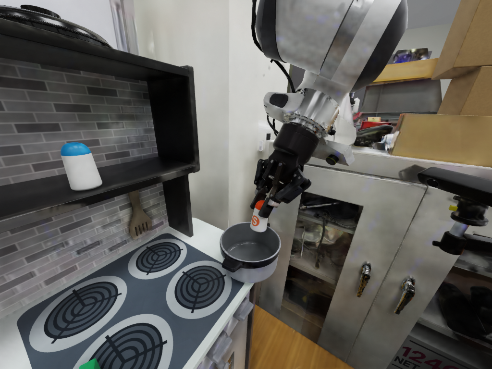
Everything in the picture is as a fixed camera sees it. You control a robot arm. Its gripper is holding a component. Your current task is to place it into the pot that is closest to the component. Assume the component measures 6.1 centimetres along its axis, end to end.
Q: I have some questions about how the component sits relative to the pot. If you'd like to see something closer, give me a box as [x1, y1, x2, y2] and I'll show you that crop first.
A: [190, 140, 340, 290]
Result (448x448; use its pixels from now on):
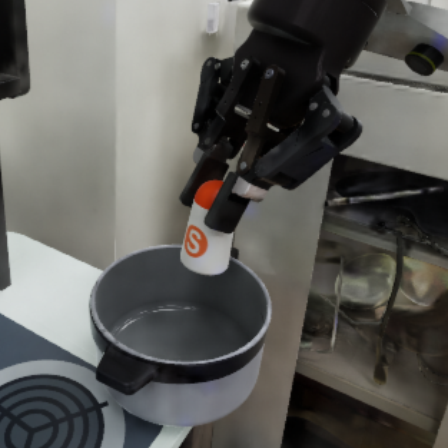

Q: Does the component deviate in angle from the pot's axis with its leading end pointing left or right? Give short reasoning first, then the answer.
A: Leading end at (203,263)
50 mm back along its center line: (216,197)
If it were straight, that would be at (207,199)
The difference has a component of 9.0 px right
At about 1.53 px/mm, that's 9.0 / 1.53 = 5.9 mm
Its upper end leans asin(5.9 / 50) = 7° that way, so its leading end points left
=> left

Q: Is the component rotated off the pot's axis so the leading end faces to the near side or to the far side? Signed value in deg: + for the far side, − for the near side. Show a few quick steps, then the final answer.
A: Leading end at (203,263)
50 mm back along its center line: (216,197)
If it were straight, that would be at (207,199)
The difference has a component of 2.9 px to the far side
At about 0.74 px/mm, that's 2.9 / 0.74 = 3.9 mm
Its upper end leans asin(3.9 / 50) = 4° that way, so its leading end points to the near side
=> -4

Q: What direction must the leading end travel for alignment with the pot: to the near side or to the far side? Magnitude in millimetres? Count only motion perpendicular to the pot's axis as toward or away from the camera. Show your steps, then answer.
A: Leading end at (203,263), pot at (181,295)
Gap along the axis ≈ 23.6 mm
Pushed straight in, it lands at (201,291)
Its miss has a component of 5.6 px to the far side
Scale that way ≈ 0.93 px/mm
Offset = 5.6 / 0.93 = 6.0 mm
=> near side, 6.0 mm
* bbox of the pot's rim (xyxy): [94, 246, 267, 360]
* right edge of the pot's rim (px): (267,301)
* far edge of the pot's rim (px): (185,246)
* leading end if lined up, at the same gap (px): (182,266)
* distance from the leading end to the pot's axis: 15.4 mm
